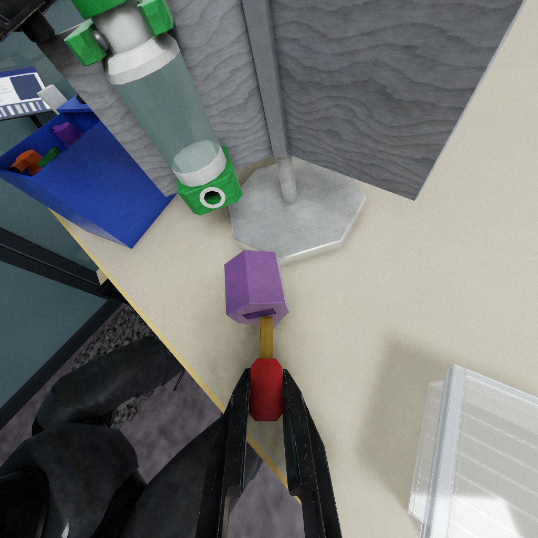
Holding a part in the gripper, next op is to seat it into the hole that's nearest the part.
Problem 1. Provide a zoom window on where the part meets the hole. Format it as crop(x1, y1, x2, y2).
crop(170, 260, 340, 430)
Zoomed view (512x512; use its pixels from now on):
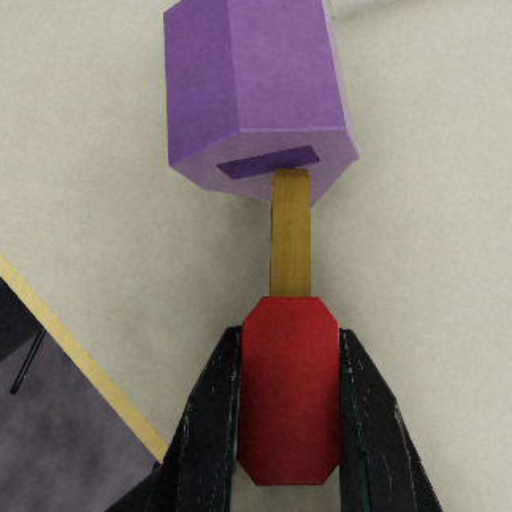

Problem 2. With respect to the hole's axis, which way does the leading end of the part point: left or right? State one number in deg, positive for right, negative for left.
+8

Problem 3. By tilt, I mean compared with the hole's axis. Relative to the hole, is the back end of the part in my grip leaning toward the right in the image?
No

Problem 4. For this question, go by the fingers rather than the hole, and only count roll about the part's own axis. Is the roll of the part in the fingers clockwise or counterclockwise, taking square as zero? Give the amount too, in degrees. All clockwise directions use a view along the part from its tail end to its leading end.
1 deg counterclockwise

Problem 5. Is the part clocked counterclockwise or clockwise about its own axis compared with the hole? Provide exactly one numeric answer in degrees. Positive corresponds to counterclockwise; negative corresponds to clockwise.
-16

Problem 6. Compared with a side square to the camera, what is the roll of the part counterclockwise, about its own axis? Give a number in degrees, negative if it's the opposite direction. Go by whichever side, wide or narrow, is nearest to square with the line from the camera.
-2
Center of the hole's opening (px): x=269, y=163
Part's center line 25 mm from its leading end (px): x=290, y=281
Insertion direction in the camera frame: [-0.14, -0.85, 0.50]
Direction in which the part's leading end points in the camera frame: [0.00, -0.87, 0.50]
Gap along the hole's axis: 2 mm
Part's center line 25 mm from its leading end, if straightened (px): x=306, y=279
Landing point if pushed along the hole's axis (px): x=289, y=160
